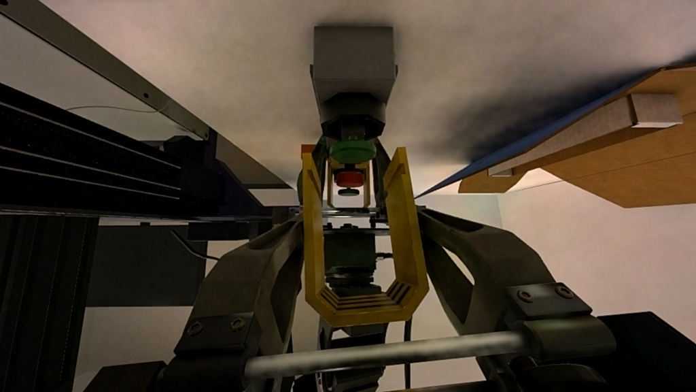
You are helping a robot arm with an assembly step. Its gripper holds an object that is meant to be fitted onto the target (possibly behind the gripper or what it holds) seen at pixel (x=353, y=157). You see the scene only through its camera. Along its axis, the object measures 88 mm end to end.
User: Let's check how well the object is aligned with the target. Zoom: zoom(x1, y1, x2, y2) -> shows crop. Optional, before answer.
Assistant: zoom(210, 100, 480, 370)
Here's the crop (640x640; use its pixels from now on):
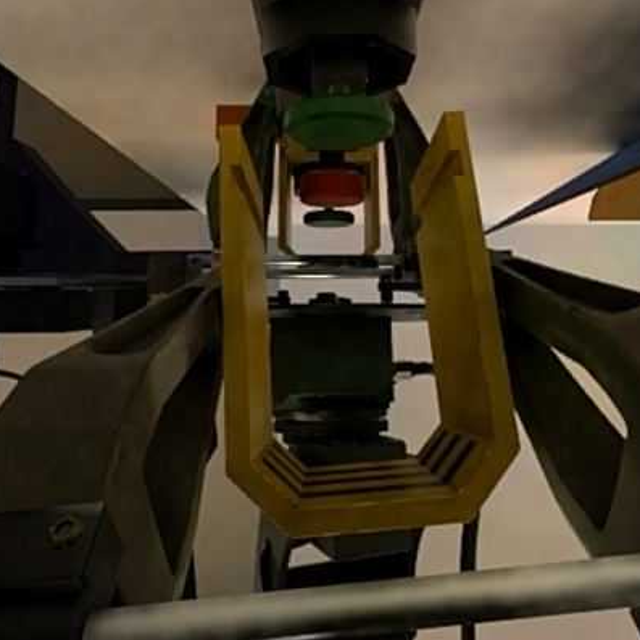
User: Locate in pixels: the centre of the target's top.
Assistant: [339, 135]
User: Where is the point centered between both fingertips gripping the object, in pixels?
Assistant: [349, 286]
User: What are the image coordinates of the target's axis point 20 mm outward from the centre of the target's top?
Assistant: [339, 202]
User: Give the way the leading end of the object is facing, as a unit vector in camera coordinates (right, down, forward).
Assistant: [-0.08, -0.96, 0.28]
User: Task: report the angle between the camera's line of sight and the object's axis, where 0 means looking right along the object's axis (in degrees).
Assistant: 66
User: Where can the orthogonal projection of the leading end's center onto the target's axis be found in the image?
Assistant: [339, 163]
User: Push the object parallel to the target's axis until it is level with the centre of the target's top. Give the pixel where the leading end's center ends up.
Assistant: [338, 131]
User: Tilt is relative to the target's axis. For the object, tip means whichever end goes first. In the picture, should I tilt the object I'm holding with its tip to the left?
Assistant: No
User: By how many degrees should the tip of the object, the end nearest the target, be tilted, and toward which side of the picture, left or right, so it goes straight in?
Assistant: 4° to the right
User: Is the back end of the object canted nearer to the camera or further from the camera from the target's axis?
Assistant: Nearer
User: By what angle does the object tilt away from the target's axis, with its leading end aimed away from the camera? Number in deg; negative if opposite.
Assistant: 8
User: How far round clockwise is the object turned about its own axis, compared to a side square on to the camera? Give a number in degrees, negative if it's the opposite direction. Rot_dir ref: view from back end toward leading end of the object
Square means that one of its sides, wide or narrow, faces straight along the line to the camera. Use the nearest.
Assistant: 4
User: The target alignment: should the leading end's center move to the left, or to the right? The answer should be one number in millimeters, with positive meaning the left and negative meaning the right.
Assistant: -0.2
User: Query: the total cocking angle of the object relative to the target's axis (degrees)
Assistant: 9
